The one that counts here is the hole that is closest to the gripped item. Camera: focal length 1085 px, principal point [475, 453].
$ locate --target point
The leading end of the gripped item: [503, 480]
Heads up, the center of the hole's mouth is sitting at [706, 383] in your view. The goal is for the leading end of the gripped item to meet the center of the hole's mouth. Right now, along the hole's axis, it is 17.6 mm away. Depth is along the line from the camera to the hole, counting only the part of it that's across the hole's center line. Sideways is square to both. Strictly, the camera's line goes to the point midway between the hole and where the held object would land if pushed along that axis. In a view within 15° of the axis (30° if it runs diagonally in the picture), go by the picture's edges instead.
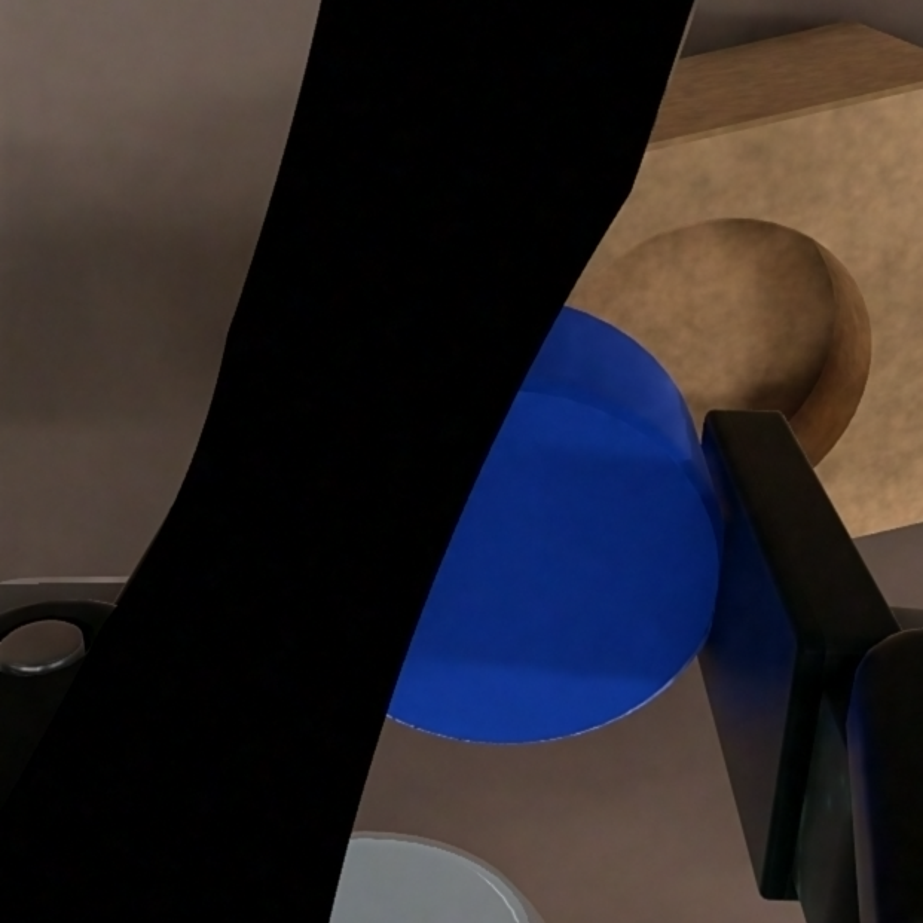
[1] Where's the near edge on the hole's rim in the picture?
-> [647, 238]

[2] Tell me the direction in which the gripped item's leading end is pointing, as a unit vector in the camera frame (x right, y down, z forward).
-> [0.03, -0.49, 0.87]

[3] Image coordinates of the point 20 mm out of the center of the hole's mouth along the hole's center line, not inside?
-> [769, 475]

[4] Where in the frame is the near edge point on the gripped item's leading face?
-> [415, 314]

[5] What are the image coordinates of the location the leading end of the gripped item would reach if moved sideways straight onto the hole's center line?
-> [760, 462]

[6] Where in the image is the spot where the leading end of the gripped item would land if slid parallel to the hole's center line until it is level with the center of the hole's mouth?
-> [480, 397]

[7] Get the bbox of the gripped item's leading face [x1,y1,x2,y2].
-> [309, 298, 700, 634]

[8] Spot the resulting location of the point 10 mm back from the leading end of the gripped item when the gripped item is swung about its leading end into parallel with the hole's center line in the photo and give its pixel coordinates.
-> [520, 539]

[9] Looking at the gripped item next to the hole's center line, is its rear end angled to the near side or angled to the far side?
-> near side
